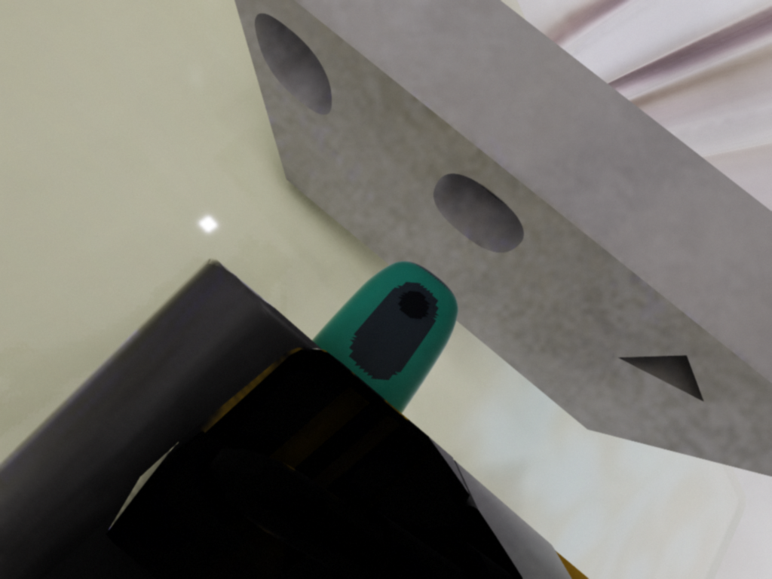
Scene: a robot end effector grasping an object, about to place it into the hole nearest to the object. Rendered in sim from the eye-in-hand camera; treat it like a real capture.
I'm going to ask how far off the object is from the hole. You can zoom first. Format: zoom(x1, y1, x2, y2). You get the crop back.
zoom(280, 80, 650, 450)
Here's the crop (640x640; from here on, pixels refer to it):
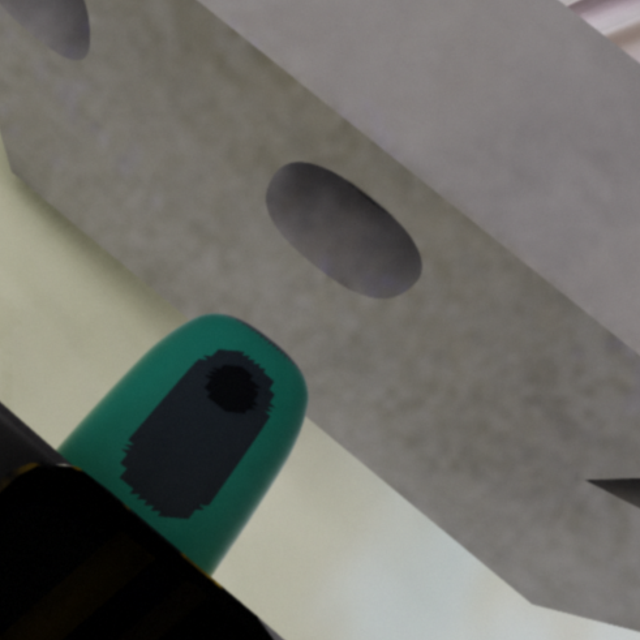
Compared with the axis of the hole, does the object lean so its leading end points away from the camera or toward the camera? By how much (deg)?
2 degrees away
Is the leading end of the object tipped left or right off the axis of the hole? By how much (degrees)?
1 degree left
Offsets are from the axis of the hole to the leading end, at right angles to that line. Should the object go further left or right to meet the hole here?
left
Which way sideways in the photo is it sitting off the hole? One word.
right
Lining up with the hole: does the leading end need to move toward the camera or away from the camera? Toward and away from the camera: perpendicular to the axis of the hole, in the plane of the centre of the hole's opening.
away
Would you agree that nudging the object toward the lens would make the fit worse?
Yes
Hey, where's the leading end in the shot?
(263, 344)
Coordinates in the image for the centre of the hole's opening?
(338, 235)
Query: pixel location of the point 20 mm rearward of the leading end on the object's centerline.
(189, 438)
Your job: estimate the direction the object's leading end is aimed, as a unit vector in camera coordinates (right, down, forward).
[0.61, -0.74, 0.27]
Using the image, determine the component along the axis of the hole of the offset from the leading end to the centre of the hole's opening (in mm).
26.2
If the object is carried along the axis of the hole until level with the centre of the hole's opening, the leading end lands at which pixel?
(351, 236)
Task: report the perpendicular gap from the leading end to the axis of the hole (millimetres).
3.1
